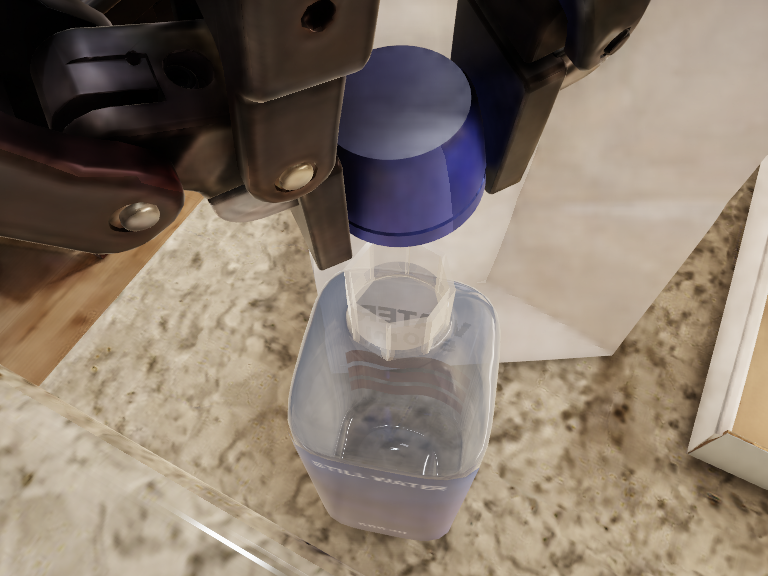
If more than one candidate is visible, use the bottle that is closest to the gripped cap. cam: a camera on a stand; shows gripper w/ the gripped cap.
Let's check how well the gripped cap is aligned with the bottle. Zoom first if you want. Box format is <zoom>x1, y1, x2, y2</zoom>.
<zoom>260, 50, 590, 380</zoom>
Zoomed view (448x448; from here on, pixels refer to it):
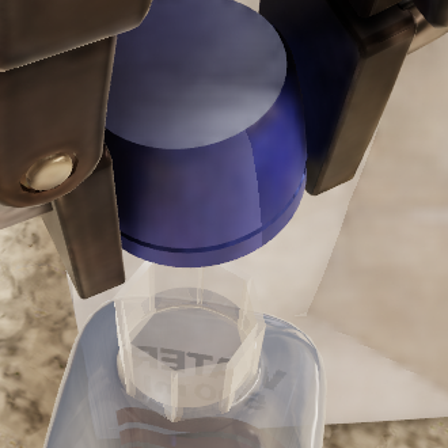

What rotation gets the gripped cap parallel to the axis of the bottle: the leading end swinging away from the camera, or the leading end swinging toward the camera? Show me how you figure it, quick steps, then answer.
If it were straight, the gripped cap would be seen about 41° from end-on
It's seen about 38° from end-on
Its back end leans 41 - 38 = 3° toward the camera, so its leading end points away from the camera
So: toward

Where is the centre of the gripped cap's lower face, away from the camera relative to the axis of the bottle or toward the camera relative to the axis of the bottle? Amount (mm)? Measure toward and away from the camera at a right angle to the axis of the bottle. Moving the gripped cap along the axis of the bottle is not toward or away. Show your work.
Leading end at (194, 176), bottle at (188, 311)
Gap along the axis ≈ 28.9 mm
Pushed straight on, it lands at (190, 288)
Its miss has a component of 22.9 px away from the camera
Scale that way ≈ 4.91 px/mm
Offset = 22.9 / 4.91 = 4.7 mm
So: away, 4.7 mm

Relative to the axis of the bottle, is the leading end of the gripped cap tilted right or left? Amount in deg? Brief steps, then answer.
Leading end at (194, 176)
20 mm back along its center line: (183, 75)
If it were straight, that would be at (198, 68)
The difference has a component of 15.2 px left
At about 8.18 px/mm, that's 15.2 / 8.18 = 1.9 mm
Its back end leans asin(1.9 / 20) = 5° that way, so its leading end points right
So: right, 5°

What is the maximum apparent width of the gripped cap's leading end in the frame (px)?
221 px

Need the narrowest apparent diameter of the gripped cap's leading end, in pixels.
177 px

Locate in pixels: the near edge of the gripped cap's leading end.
(191, 271)

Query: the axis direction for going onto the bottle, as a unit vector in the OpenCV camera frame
[0.00, 0.51, 0.86]

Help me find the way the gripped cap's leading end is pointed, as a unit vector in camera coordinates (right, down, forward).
[0.10, 0.46, 0.88]

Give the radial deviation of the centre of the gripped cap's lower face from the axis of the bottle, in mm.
4.7 mm
